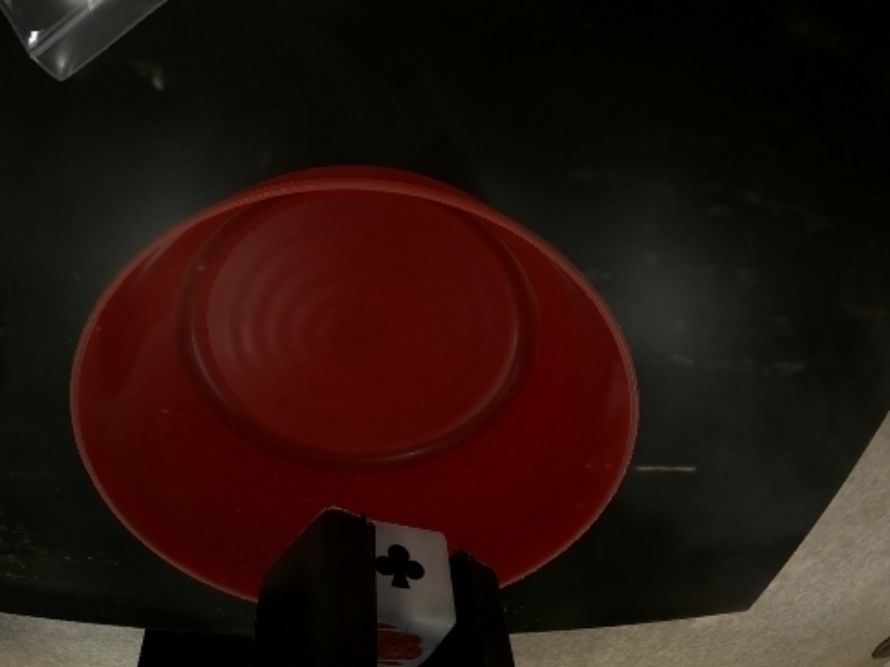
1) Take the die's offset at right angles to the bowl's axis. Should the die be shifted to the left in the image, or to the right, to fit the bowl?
It should be shifted to the left.
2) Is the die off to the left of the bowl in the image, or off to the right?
It's off to the right.
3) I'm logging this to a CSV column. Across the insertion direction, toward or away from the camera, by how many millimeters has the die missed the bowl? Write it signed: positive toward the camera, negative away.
13.1
